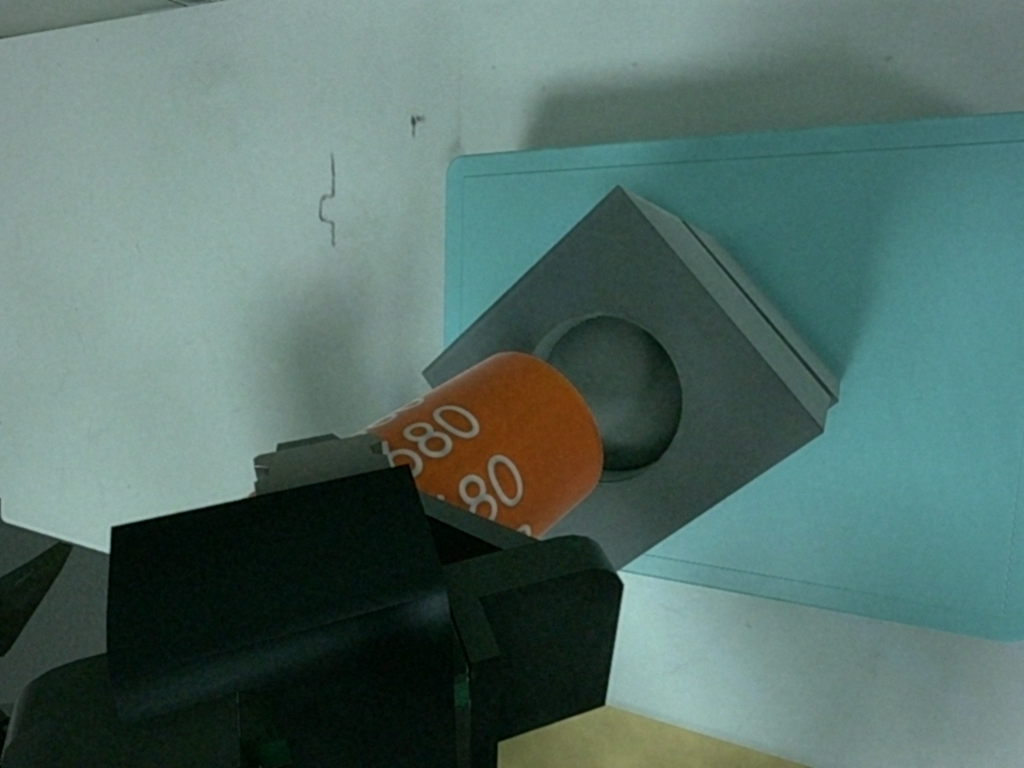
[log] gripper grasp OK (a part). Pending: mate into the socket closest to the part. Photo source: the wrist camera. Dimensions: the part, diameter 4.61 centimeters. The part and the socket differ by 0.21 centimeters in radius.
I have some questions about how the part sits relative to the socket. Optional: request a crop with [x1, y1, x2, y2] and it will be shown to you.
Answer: [340, 170, 730, 560]
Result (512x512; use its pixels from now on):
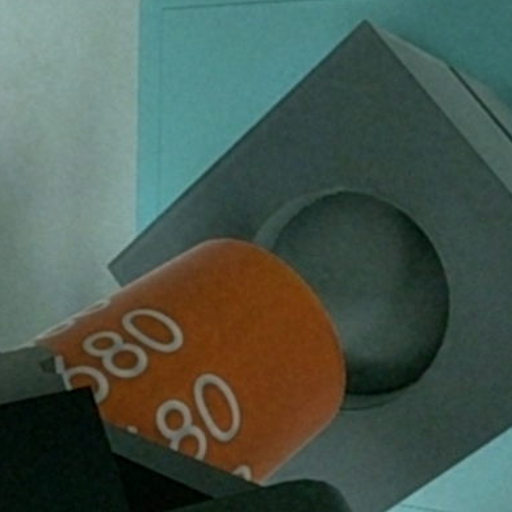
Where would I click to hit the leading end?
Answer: [255, 339]
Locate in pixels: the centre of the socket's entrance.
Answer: [338, 300]
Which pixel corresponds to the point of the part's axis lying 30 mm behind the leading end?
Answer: [154, 410]
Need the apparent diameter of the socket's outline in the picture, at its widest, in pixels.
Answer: 220 px
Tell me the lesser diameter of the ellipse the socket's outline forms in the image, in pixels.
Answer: 207 px
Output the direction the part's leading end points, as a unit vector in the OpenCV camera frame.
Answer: [0.65, -0.40, 0.64]
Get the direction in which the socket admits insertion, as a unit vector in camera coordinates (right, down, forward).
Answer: [0.43, -0.09, 0.90]
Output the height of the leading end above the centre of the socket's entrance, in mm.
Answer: 28 mm
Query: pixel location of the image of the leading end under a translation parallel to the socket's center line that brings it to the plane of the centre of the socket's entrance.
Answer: [301, 322]
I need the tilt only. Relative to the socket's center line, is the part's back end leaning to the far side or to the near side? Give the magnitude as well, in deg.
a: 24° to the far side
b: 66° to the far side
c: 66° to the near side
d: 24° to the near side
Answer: a
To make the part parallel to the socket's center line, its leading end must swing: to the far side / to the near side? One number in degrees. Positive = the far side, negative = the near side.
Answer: 24
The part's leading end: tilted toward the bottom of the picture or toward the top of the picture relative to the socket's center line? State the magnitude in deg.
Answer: up, 12°
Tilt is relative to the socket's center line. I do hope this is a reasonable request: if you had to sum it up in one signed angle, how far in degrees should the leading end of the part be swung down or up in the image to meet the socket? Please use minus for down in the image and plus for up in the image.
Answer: -12°
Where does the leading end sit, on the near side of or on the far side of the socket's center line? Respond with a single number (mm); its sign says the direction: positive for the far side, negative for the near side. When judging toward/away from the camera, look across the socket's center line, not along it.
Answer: 11
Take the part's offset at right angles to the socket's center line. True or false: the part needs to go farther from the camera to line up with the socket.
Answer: False
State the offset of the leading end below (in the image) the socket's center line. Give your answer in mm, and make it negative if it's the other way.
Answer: 2
